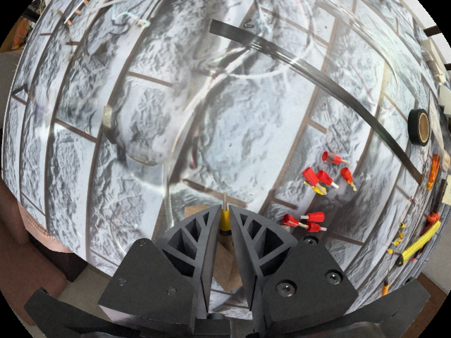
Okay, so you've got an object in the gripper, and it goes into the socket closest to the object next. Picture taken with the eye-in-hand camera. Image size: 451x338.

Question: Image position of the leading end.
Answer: (225, 227)
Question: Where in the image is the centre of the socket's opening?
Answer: (225, 231)
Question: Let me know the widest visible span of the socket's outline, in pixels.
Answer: 13 px
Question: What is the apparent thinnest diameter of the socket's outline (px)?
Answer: 7 px
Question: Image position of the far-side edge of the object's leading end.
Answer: (225, 224)
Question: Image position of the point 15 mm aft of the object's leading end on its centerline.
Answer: (224, 209)
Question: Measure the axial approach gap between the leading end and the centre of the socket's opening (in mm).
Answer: 2.9 mm
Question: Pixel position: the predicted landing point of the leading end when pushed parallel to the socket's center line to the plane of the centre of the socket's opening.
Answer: (224, 231)
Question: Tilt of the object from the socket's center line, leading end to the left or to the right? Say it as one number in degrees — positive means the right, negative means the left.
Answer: +8
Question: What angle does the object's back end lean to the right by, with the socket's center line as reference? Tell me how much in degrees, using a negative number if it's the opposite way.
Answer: -8
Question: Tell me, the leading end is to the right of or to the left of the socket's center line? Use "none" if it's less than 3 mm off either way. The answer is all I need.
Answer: none
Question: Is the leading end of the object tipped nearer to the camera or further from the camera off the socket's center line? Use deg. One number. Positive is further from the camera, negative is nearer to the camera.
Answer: +5
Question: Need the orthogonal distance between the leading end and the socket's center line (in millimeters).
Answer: 0.7 mm
